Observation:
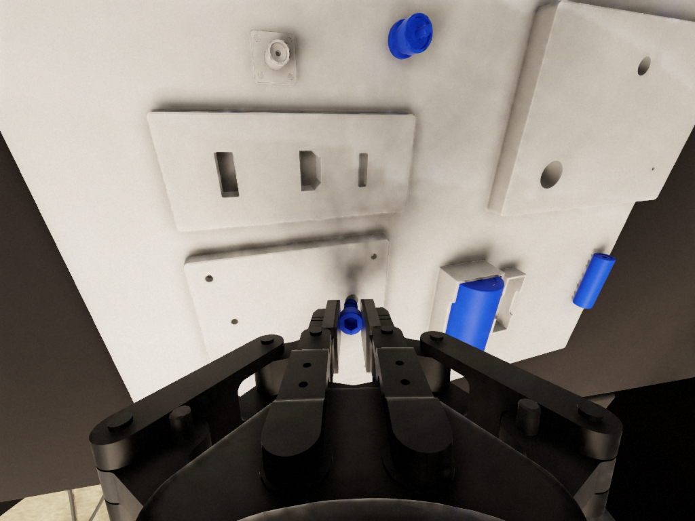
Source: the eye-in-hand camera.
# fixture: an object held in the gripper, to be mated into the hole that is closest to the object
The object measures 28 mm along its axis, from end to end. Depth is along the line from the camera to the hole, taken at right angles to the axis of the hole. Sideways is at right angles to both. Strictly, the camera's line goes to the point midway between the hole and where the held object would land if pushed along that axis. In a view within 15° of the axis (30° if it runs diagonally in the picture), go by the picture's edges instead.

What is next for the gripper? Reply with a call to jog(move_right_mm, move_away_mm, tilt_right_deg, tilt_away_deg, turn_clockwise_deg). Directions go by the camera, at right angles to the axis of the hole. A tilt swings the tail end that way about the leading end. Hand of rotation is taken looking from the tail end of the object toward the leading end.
jog(2.1, 1.0, 9, 23, 0)
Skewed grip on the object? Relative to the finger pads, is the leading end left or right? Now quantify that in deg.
right, 1°
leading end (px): [350, 304]
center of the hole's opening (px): [352, 300]
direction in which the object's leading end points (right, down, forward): [0.01, -0.20, 0.98]
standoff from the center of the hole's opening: 4.1 mm
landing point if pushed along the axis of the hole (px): [348, 301]
